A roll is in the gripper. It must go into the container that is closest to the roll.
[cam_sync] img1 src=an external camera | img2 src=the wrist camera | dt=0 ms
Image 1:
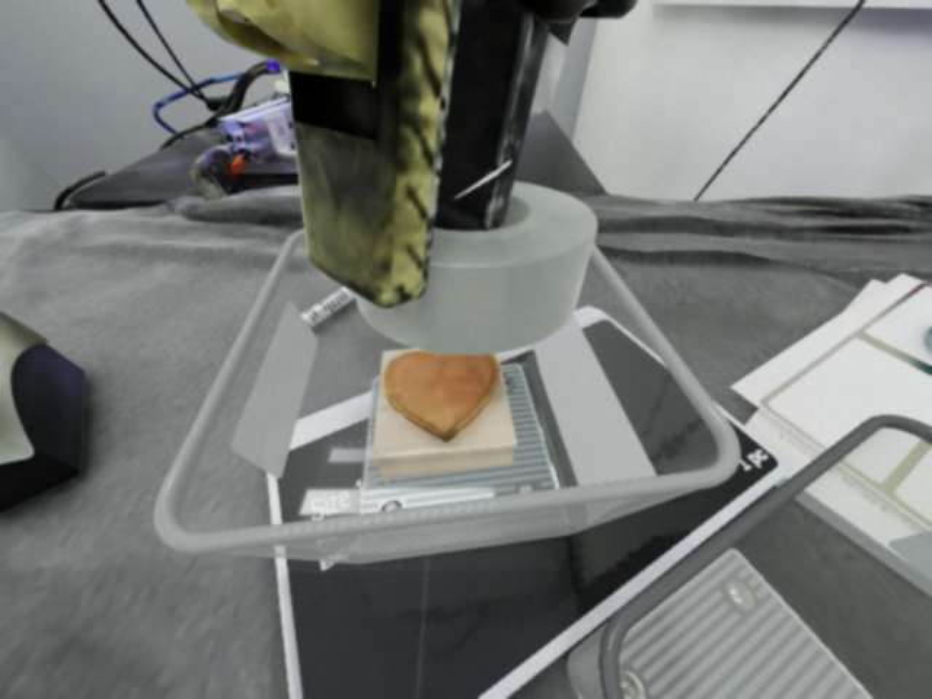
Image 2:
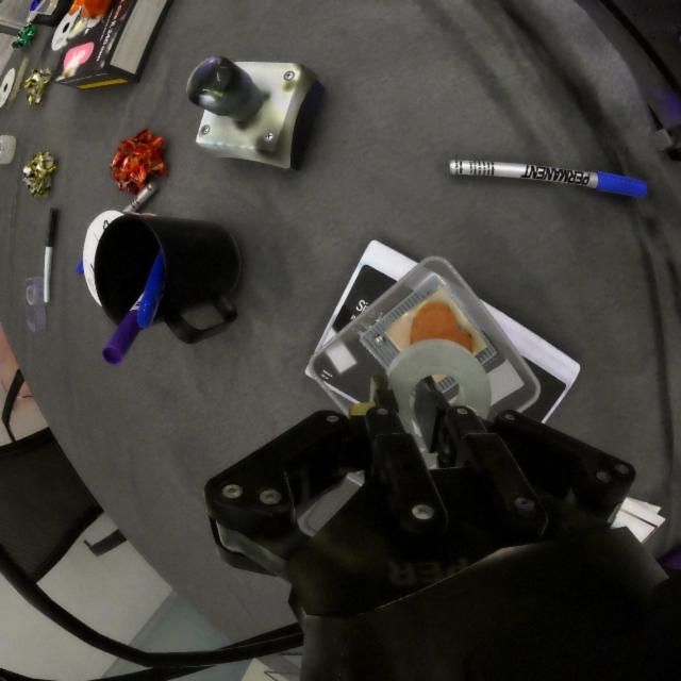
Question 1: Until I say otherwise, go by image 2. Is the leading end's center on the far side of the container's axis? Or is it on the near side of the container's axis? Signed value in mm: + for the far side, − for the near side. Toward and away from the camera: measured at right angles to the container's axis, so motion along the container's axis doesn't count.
+3
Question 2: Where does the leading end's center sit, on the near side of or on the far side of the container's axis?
far side
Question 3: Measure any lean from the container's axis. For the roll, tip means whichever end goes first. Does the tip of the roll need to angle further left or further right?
Further right
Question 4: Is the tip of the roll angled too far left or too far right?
Too far left
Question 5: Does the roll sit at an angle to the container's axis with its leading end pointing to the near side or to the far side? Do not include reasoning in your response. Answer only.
far side
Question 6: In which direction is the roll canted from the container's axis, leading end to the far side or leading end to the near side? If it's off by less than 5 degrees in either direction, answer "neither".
neither
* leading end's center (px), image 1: [466, 285]
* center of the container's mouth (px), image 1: [445, 305]
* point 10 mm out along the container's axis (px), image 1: [443, 272]
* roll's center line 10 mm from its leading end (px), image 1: [467, 247]
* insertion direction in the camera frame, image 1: [0.01, 0.67, 0.74]
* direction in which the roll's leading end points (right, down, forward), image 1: [-0.01, 0.76, 0.65]
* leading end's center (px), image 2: [434, 388]
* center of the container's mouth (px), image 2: [424, 380]
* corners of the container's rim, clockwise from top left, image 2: [305, 365], [436, 253], [542, 393], [408, 480]
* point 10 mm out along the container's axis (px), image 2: [423, 387]
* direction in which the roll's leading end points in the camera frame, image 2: [0.16, -0.20, 0.97]
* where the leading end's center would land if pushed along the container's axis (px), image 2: [434, 385]
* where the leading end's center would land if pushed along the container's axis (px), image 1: [466, 297]
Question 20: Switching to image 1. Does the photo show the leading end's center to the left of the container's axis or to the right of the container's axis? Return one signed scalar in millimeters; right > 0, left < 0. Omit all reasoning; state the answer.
+6
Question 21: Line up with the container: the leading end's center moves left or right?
left
